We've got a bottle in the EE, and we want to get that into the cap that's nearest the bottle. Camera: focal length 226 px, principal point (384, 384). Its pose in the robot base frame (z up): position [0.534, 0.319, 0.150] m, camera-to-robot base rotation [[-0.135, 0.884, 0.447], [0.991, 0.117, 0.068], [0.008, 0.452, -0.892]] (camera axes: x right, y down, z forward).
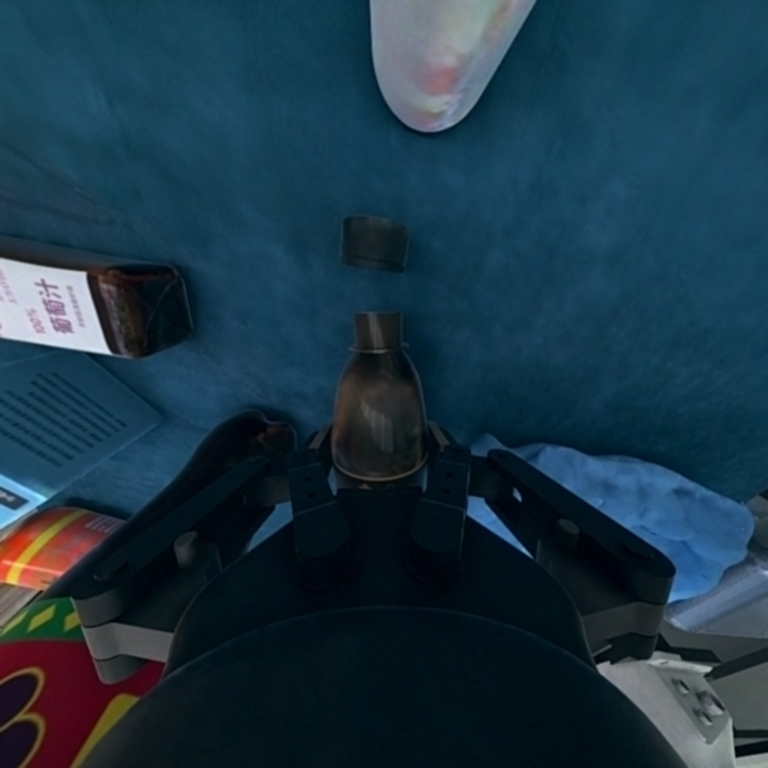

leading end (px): (377, 312)
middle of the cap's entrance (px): (372, 268)
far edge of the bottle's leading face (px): (377, 312)
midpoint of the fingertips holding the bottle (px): (379, 437)
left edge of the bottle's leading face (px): (352, 312)
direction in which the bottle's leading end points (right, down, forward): [-0.02, -0.95, -0.31]
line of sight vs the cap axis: 90°
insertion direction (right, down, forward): [0.14, -0.89, -0.44]
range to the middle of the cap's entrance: 12.1 cm
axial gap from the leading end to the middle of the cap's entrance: 19 mm
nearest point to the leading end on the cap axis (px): (367, 310)
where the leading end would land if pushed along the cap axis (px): (382, 270)
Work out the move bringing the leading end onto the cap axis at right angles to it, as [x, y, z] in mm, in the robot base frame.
[0.0, -5.1, -0.3]
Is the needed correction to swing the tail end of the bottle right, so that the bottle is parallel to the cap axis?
no
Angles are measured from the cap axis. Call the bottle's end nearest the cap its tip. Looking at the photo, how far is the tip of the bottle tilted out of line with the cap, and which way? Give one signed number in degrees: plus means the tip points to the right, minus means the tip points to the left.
-8°
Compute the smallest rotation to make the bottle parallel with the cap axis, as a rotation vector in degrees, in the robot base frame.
[0, 9, -9]
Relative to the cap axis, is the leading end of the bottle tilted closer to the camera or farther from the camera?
farther
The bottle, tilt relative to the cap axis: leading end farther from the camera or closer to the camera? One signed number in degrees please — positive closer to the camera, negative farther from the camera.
-9
